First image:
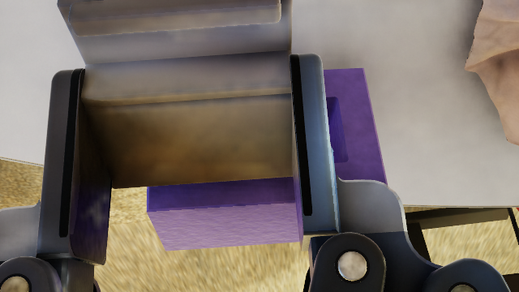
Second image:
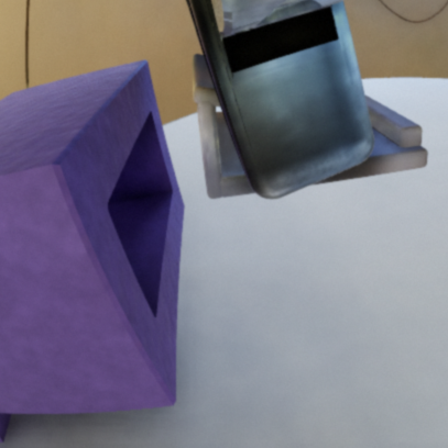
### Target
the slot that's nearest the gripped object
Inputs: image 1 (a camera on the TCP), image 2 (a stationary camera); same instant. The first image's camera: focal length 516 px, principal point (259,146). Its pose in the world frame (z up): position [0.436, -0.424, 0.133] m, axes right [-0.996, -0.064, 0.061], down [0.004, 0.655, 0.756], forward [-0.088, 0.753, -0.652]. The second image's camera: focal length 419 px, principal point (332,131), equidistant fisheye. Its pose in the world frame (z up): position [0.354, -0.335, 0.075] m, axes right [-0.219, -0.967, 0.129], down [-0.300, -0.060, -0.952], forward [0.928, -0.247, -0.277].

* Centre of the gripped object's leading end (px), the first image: (204,149)
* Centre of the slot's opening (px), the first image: (263,132)
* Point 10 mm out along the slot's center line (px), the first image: (265,114)
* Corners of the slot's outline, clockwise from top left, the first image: (181,104), (337,96), (349,162), (182,171)
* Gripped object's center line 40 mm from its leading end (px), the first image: (175,29)
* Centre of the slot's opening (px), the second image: (149,195)
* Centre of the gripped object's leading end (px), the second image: (195,112)
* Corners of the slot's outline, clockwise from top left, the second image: (151,109), (172,190), (156,320), (106,206)
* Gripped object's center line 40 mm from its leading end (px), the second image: (373,95)
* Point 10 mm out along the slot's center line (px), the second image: (201,185)
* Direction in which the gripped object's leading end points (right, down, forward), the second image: [-0.95, 0.11, -0.30]
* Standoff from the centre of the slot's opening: 10.5 mm
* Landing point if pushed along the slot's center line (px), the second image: (148,122)
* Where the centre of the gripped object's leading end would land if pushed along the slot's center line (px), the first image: (206,166)
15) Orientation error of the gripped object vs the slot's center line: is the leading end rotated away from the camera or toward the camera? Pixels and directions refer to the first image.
Toward
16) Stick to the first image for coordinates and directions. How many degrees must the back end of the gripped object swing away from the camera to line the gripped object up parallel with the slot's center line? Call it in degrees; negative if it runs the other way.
-6
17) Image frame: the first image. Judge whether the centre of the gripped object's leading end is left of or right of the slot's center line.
Left
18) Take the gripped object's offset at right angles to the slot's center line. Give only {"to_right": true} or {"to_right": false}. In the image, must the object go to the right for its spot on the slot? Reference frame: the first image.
{"to_right": true}
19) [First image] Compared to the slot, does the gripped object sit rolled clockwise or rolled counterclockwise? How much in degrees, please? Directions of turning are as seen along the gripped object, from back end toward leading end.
Clockwise, 1°
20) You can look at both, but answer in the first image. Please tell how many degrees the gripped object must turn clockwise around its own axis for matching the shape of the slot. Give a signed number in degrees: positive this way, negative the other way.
-1
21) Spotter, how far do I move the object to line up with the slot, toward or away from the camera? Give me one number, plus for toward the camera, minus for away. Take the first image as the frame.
-9.8 mm
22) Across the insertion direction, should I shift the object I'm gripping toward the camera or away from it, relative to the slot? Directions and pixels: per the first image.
I should shift it away from the camera.
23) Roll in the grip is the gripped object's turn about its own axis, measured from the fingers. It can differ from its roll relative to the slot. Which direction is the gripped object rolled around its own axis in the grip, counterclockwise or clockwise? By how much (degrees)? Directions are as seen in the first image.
Counterclockwise, 1°
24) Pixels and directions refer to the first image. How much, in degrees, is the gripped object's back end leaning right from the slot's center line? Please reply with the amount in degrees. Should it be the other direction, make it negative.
-4
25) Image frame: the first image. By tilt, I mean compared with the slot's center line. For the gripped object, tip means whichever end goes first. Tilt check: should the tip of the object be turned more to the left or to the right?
left
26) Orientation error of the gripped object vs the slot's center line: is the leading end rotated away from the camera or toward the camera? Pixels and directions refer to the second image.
Toward
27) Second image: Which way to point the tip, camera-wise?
Away from the camera.
